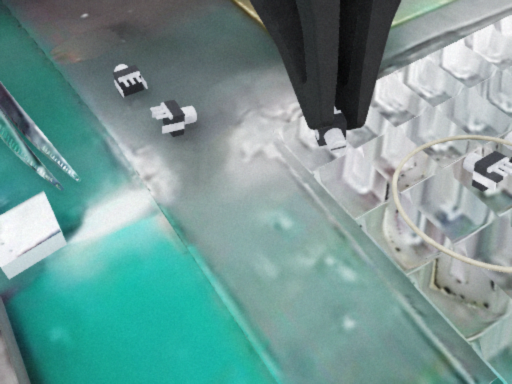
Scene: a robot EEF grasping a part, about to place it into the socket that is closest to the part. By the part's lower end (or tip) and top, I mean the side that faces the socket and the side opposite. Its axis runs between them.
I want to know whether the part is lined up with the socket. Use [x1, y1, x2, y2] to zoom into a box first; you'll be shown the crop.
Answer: [220, 80, 410, 270]
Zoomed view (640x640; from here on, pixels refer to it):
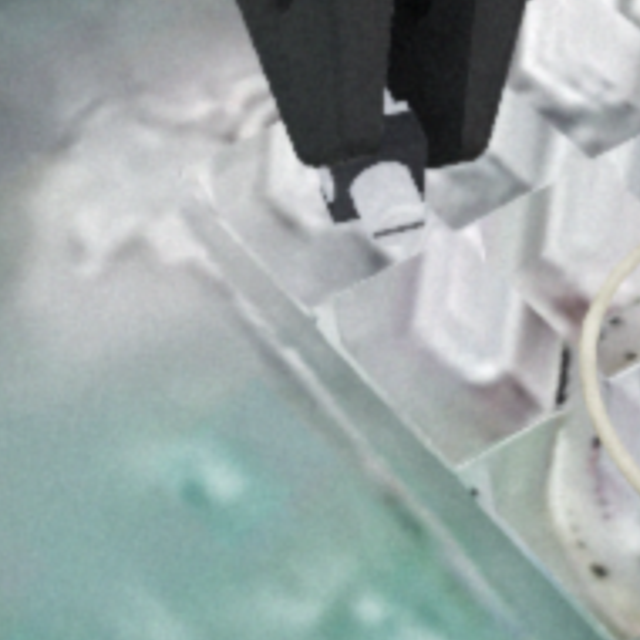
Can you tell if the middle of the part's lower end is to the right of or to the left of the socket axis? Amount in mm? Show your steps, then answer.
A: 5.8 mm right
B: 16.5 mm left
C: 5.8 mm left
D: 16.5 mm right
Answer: Lower end at (371, 197), socket at (314, 204)
Gap along the axis ≈ 1.6 mm
Pushed straight in, it lands at (370, 208)
Its miss has a component of 55.7 px to the right
Scale that way ≈ 9.58 px/mm
Offset = 55.7 / 9.58 = 5.8 mm
So: A
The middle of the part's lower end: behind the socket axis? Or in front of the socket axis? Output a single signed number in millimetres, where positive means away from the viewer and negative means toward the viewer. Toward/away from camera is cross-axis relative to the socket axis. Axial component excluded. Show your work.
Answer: Lower end at (371, 197), socket at (314, 204)
Gap along the axis ≈ 1.6 mm
Pushed straight in, it lands at (370, 208)
Its miss has a component of 0.1 px toward the viewer
Scale that way ≈ 6.67 px/mm
Offset = 0.1 / 6.67 = 0.0 mm
So: 0.0
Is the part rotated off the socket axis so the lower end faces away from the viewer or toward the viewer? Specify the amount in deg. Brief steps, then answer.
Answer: Lower end at (371, 197)
10 mm back along its center line: (374, 132)
If it were straight, that would be at (379, 125)
The difference has a component of 6.9 px toward the viewer
At about 6.74 px/mm, that's 6.9 / 6.74 = 1.0 mm
Its top leans asin(1.0 / 10) = 6° that way, so its lower end points away from the viewer
So: away, 6°
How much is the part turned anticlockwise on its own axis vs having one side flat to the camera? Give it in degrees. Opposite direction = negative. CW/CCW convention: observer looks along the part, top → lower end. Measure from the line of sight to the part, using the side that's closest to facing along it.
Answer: 20
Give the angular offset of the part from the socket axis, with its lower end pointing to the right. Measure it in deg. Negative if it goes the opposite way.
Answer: 3
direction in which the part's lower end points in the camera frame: [0.08, 0.57, 0.82]
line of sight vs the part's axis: 40°
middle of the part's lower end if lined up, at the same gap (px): (315, 193)
